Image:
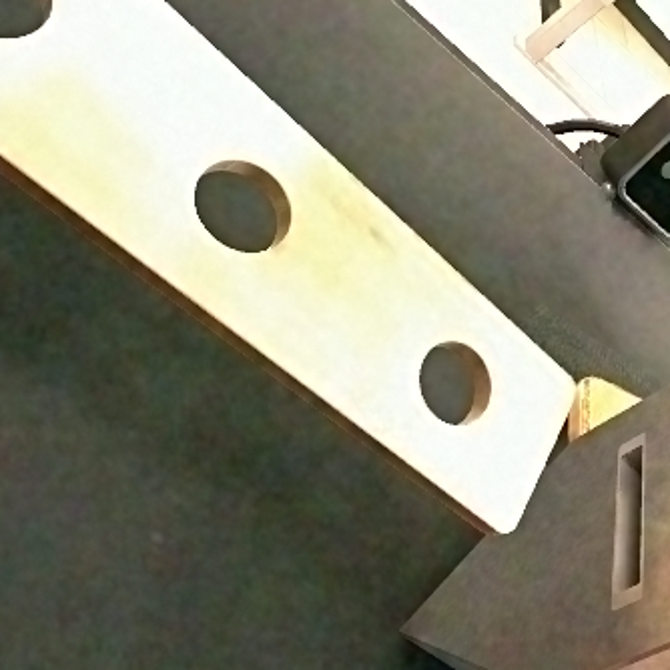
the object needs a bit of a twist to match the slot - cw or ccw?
ccw

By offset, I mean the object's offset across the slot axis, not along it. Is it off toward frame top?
No

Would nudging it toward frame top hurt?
No

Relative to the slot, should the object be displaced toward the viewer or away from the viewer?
Toward the viewer

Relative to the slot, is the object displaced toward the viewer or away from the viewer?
Away from the viewer
